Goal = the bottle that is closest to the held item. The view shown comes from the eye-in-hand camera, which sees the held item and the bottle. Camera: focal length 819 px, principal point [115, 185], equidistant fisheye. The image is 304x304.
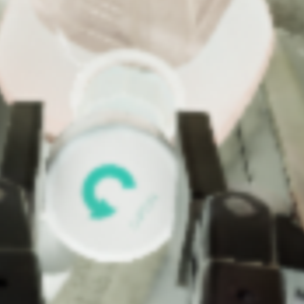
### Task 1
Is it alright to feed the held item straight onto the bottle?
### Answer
No. Swing the held item's back end 3.3° to the left and 19.4° away from the viewer, pivoting on its leading end. Shift the held item 1.6 mm to the right and 2.9 mm away from the viewer. Then slide it straight on.
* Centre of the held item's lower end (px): [111, 174]
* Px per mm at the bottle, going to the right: 3.8
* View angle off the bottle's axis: 27.3°
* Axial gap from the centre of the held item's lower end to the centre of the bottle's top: 25.3 mm
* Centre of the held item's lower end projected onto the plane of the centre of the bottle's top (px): [115, 125]
